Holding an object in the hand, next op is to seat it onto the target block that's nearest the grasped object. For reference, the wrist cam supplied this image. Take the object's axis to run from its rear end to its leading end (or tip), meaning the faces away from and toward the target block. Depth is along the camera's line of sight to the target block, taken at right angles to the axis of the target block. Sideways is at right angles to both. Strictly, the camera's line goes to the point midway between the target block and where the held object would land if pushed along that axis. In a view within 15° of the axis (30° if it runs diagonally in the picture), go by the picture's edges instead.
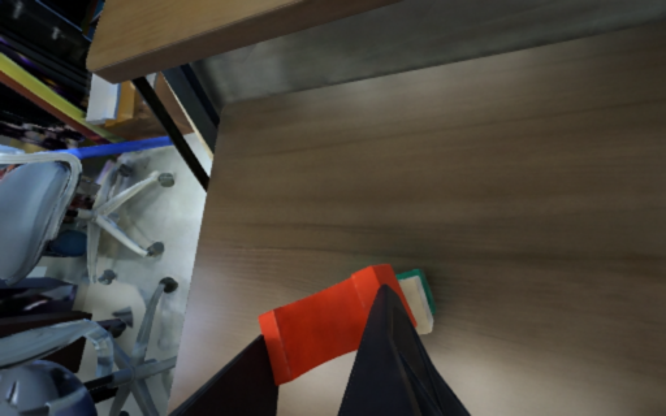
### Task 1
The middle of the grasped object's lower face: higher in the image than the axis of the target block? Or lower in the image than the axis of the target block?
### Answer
higher

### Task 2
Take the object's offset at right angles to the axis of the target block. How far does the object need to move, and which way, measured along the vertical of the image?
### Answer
5.3 mm toward the bottom

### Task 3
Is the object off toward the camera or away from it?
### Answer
away

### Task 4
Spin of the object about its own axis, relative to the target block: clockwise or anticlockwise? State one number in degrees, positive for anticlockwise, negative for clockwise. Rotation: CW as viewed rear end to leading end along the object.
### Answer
7

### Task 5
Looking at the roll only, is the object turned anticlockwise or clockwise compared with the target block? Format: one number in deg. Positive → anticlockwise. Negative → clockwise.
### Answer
7

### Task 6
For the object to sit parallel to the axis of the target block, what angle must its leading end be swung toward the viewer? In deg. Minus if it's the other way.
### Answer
-4

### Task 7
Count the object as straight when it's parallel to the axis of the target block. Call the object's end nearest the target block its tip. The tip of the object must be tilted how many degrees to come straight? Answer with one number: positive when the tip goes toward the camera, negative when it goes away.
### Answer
-4°

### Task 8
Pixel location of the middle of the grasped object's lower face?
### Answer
(348, 314)

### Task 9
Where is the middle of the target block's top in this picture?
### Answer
(370, 315)

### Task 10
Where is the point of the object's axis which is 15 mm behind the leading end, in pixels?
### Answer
(335, 320)

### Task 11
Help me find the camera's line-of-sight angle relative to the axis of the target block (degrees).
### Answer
17

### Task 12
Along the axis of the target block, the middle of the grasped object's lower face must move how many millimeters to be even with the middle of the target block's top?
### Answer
25.9 mm

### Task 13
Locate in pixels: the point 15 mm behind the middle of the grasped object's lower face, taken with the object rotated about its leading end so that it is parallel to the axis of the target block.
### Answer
(337, 319)

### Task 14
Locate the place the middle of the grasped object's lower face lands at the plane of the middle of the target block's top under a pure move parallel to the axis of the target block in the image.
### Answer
(363, 308)
